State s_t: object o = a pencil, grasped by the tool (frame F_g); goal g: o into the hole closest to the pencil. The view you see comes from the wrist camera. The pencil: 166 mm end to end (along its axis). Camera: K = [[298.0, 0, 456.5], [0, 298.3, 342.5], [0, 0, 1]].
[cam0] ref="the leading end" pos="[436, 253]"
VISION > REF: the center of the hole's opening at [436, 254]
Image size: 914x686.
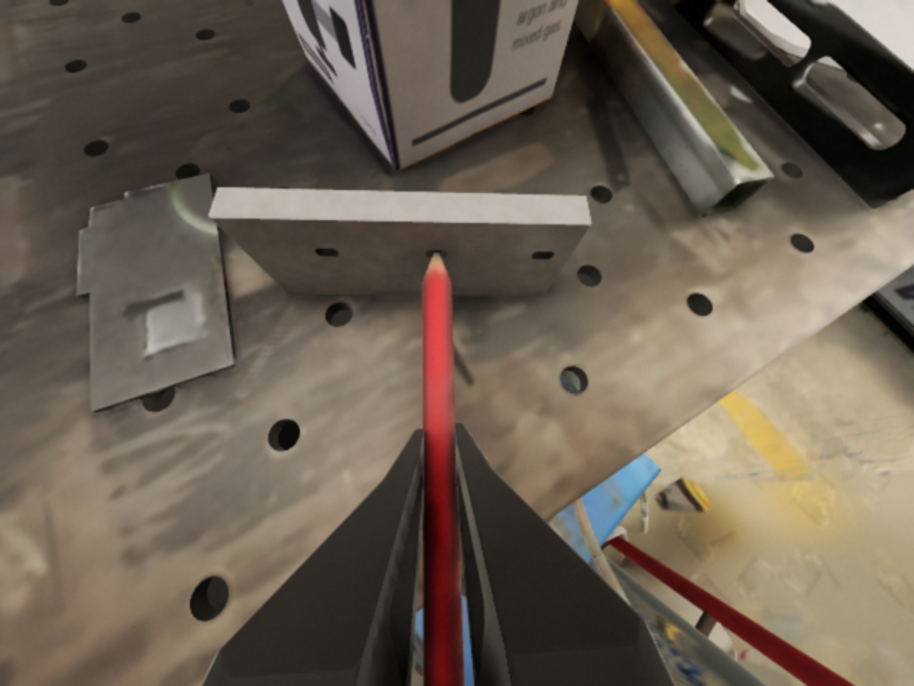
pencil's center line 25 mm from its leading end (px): [437, 303]
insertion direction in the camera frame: [-0.01, -0.94, 0.33]
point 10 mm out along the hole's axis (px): [436, 272]
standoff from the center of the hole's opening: 3.0 mm
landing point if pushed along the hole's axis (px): [436, 248]
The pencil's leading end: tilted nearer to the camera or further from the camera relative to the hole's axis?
nearer
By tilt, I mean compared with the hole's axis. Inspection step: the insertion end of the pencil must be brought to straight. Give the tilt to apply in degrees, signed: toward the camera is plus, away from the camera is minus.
-2.2°
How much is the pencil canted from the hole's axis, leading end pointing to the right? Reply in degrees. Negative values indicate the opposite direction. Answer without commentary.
-1.4
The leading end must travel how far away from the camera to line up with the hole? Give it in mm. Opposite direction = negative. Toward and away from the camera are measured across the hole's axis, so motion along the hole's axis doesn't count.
4.6
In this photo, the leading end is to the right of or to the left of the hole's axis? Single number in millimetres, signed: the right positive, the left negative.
-0.1
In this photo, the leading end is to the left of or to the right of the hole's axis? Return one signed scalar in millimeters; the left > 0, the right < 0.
0.1
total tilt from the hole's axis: 2.6°
